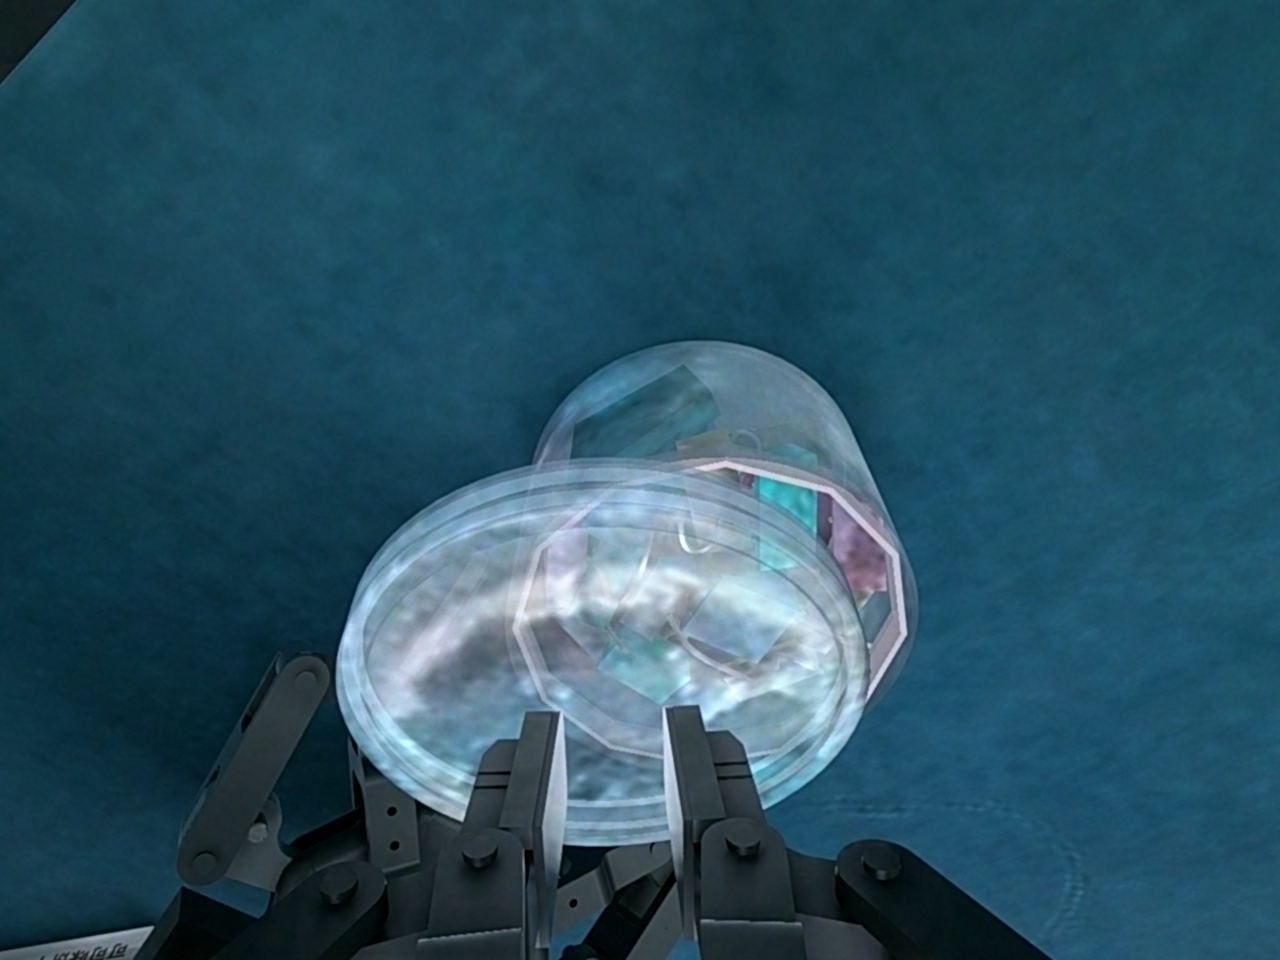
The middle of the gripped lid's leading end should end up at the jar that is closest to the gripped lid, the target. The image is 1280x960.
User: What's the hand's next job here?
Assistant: Tilt the gripped lid's tail end 7° to the near side, pivoting on its leading end. Move the gripped lid 23.2 mm right and 17.2 mm to the far side. Then guide it straight on.
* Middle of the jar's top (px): [710, 631]
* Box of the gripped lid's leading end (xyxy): [350, 457, 856, 798]
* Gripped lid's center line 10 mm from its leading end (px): [606, 697]
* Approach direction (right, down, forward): [-0.01, -0.53, 0.85]
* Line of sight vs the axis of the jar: 42°
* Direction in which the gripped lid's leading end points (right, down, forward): [-0.03, -0.62, 0.78]
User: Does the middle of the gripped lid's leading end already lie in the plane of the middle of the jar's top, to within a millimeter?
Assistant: No
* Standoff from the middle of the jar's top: 25.9 mm
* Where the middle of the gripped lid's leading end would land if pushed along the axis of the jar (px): [608, 578]
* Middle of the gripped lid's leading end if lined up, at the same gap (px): [720, 712]
